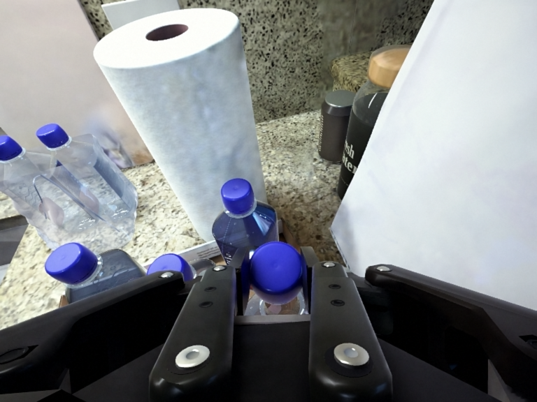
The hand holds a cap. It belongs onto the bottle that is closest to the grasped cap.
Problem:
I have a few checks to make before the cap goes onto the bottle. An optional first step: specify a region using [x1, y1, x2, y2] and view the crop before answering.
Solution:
[220, 230, 330, 340]
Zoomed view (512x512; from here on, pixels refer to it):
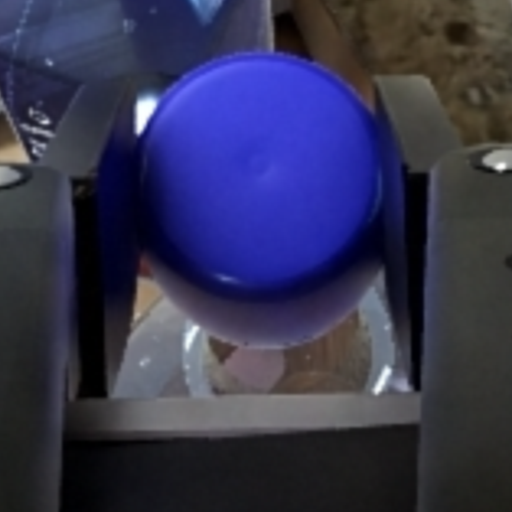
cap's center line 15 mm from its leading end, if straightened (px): (256, 178)
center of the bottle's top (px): (280, 307)
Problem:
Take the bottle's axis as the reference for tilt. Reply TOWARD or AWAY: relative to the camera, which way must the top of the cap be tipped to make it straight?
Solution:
AWAY
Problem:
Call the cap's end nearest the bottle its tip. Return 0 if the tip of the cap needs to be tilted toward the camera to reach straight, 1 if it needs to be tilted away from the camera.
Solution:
0
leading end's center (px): (265, 228)
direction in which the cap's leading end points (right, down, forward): [0.06, 0.58, 0.81]
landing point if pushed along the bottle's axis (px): (279, 308)
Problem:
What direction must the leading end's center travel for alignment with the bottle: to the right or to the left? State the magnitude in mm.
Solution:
0 mm
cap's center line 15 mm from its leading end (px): (261, 186)
